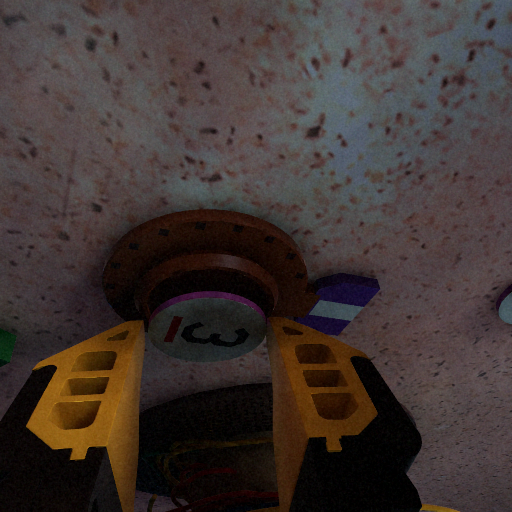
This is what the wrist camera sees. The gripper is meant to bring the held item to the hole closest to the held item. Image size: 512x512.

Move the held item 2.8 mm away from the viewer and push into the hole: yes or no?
No. That move goes the wrong way. Move the held item 2.8 mm toward the viewer. Then guide it straight in.
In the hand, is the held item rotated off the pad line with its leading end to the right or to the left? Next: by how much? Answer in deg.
Left, 0.1°
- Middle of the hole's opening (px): (207, 308)
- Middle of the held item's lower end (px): (208, 325)
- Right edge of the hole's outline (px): (269, 306)
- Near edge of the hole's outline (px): (206, 269)
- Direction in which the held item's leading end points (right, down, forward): [-0.07, -0.76, 0.65]
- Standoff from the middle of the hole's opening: 4.9 mm
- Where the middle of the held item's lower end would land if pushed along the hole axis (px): (207, 313)
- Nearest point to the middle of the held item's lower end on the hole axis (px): (207, 320)
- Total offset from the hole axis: 2.8 mm
